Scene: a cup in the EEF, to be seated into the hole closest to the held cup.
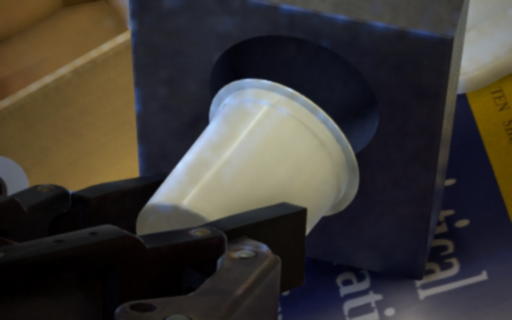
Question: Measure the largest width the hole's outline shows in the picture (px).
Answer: 175 px
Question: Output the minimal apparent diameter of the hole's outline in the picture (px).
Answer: 121 px
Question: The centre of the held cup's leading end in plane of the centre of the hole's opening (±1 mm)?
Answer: no
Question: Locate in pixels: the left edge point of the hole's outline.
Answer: [209, 72]
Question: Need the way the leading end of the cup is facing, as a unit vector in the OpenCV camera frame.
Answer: [0.51, -0.62, 0.59]
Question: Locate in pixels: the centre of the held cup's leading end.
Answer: [283, 148]
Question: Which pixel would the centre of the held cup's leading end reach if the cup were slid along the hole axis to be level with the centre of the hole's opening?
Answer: [296, 111]
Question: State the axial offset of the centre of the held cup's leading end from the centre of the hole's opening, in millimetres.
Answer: 14.9 mm
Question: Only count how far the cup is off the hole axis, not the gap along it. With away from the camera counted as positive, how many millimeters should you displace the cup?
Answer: -3.2 mm
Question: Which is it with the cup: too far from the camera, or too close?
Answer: Too far from the camera, 3.2 mm.
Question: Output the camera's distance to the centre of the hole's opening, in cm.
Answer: 48.3 cm
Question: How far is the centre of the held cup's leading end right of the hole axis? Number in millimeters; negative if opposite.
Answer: 1.8
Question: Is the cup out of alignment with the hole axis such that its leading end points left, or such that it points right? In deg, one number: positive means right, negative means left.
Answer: 15
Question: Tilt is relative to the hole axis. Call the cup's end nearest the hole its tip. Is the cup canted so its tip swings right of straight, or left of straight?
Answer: Right
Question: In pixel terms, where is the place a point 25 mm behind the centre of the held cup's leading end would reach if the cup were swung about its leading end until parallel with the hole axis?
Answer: [260, 214]
